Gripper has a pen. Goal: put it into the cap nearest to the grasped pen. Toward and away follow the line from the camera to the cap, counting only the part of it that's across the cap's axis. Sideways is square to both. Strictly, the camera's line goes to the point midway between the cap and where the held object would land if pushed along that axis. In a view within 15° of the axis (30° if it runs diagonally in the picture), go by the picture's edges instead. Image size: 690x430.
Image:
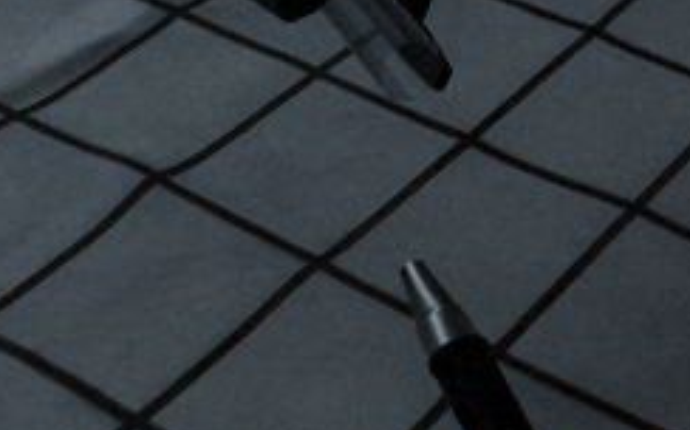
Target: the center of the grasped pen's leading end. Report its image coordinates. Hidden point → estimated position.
(411, 267)
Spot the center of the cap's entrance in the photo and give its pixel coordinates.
(410, 71)
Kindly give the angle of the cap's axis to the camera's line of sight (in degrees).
39
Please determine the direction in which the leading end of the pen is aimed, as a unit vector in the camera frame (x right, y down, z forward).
[-0.44, -0.80, 0.40]
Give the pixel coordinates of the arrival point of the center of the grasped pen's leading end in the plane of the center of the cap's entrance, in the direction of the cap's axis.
(353, 183)
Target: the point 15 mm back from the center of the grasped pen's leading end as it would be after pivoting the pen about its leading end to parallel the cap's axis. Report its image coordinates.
(458, 334)
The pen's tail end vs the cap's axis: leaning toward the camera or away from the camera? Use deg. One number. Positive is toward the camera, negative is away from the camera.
-12
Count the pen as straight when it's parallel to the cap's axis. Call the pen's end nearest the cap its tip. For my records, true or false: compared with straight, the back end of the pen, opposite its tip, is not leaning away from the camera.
False
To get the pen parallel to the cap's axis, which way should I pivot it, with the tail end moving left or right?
Right
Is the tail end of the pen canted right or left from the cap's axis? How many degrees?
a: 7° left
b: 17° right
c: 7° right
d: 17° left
a
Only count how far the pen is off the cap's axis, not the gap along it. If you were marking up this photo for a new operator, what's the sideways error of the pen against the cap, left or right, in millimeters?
Left, 16.1 mm
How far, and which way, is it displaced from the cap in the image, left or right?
16.1 mm left
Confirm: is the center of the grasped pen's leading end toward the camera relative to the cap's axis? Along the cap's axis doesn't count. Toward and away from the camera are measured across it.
No
